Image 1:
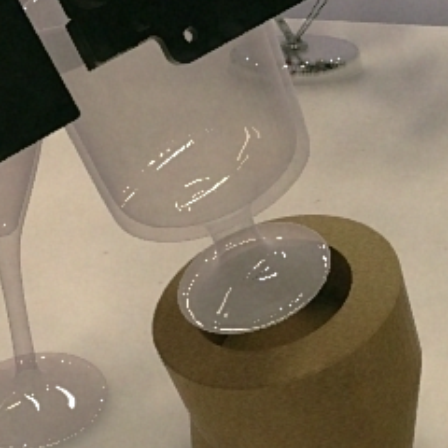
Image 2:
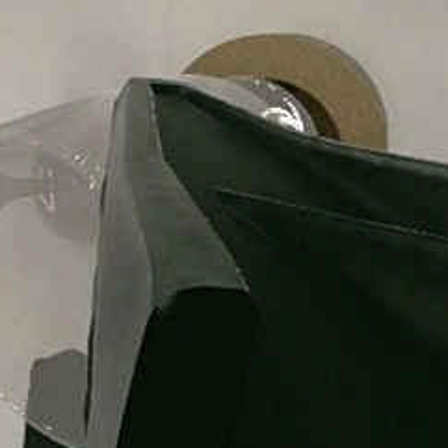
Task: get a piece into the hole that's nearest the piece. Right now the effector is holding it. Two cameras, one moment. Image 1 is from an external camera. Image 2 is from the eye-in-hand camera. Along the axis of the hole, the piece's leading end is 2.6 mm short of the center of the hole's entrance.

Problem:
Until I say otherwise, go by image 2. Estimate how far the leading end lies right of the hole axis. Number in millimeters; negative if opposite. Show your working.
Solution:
Leading end at (245, 151), hole at (265, 155)
Gap along the axis ≈ 2.6 mm
Pushed straight in, it lands at (247, 149)
Its miss has a component of 18.0 px left
Scale that way ≈ 2.6 px/mm
Offset = 18.0 / 2.6 = 6.9 mm
Answer: -6.9

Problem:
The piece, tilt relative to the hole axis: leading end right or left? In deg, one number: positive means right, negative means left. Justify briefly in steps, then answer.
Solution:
Leading end at (245, 151)
50 mm back along its center line: (190, 198)
If it were straight, that would be at (193, 196)
The difference has a component of 3.3 px left
At about 3.36 px/mm, that's 3.3 / 3.36 = 1.0 mm
Its tail end leans asin(1.0 / 50) = 1° that way, so its leading end points right
Answer: 1

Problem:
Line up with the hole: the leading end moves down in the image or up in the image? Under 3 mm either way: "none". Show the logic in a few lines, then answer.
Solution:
Leading end at (245, 151), hole at (265, 155)
Gap along the axis ≈ 2.6 mm
Pushed straight in, it lands at (247, 149)
Its miss has a component of 4.6 px up in the image
Scale that way ≈ 2.6 px/mm
Offset = 4.6 / 2.6 = 1.8 mm
Answer: none

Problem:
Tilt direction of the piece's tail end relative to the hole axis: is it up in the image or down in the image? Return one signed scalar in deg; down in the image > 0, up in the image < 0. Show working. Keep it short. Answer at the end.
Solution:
Leading end at (245, 151)
50 mm back along its center line: (190, 198)
If it were straight, that would be at (193, 196)
The difference has a component of 2.3 px down in the image
At about 3.43 px/mm, that's 2.3 / 3.43 = 0.7 mm
Its tail end leans asin(0.7 / 50) = 1° that way, so its leading end points up in the image
Answer: 1

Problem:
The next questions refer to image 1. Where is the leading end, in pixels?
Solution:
(254, 279)

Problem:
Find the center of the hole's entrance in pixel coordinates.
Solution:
(270, 291)

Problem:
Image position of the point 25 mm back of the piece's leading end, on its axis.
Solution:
(230, 224)

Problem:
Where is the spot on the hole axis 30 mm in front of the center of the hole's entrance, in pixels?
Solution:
(244, 223)

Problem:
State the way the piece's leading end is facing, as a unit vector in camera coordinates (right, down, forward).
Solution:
[0.36, 0.77, 0.53]

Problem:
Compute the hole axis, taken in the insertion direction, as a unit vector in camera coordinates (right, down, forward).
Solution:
[0.34, 0.77, 0.53]

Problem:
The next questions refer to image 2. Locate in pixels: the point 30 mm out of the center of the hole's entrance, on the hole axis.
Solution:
(241, 179)

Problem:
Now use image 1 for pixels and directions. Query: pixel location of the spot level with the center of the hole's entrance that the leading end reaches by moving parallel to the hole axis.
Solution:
(256, 285)

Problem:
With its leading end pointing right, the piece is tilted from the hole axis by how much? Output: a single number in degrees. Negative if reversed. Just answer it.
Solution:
1

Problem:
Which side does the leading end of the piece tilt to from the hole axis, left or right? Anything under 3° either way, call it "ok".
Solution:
ok
